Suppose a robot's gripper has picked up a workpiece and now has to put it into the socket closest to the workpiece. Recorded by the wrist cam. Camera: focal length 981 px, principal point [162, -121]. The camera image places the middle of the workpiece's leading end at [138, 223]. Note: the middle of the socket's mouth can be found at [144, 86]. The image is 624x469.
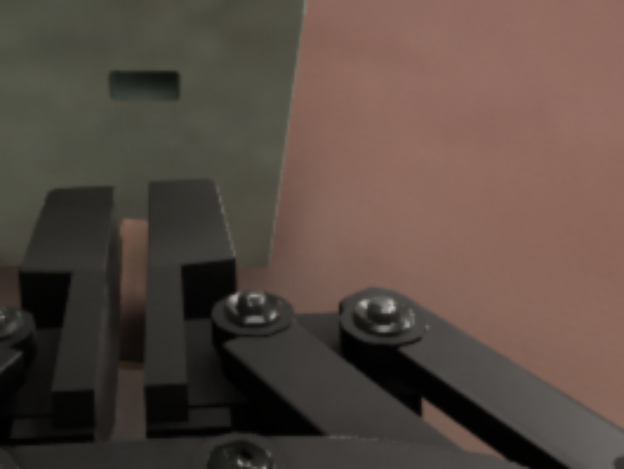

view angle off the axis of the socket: 55°
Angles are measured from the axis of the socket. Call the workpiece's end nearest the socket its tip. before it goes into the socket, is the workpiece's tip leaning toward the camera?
no
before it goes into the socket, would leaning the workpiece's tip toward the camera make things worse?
no
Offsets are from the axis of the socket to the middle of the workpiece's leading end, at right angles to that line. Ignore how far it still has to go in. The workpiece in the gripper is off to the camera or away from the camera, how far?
Away from the camera, 7.3 mm.
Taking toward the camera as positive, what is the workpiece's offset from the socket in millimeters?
-7.3 mm
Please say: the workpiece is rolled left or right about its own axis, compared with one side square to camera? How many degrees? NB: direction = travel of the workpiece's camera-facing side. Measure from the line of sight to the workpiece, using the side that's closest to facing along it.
Hard to tell from this view: somewhere between 11° left and 19° right. A closer look or another angle would help.
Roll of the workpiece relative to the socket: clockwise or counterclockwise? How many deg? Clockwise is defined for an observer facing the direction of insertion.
Hard to tell from this view: somewhere between 16° clockwise and 13° counterclockwise. I'd look again from closer, or from another side.
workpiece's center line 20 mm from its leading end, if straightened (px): [132, 395]
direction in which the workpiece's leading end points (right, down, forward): [-0.01, -0.35, 0.93]
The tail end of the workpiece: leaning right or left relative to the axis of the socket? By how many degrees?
right, 1°
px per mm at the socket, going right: 7.7
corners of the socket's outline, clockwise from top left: [107, 70], [180, 71], [180, 100], [110, 100]
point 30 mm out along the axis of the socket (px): [137, 319]
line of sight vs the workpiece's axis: 40°
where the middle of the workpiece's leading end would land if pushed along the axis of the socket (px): [141, 117]
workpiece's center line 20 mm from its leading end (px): [136, 353]
